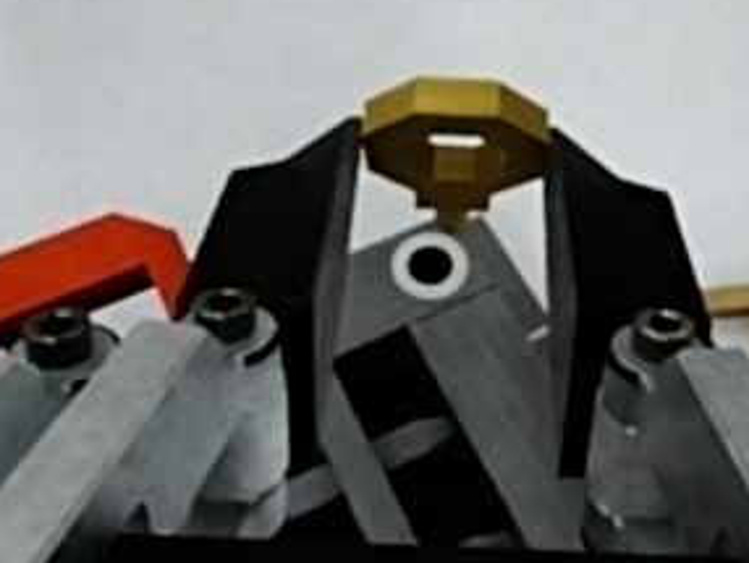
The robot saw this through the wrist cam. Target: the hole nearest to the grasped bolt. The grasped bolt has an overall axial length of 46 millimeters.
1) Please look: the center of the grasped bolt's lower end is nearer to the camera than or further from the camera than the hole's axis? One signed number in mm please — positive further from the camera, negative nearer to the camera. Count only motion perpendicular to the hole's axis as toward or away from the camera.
-8.7
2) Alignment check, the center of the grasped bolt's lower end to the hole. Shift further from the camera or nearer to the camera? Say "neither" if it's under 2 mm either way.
further
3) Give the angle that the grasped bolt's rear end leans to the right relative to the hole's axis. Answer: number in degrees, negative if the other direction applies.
0
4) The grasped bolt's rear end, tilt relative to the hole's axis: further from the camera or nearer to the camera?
nearer
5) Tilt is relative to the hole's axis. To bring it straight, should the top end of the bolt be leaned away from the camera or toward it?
Lean it 11 degrees away from the camera.
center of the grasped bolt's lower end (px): (451, 226)
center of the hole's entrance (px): (430, 265)
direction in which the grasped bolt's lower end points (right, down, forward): [-0.04, 0.41, 0.91]
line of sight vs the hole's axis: 31°
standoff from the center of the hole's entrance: 28.0 mm
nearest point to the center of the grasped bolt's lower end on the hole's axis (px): (431, 184)
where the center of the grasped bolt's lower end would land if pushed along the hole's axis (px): (448, 304)
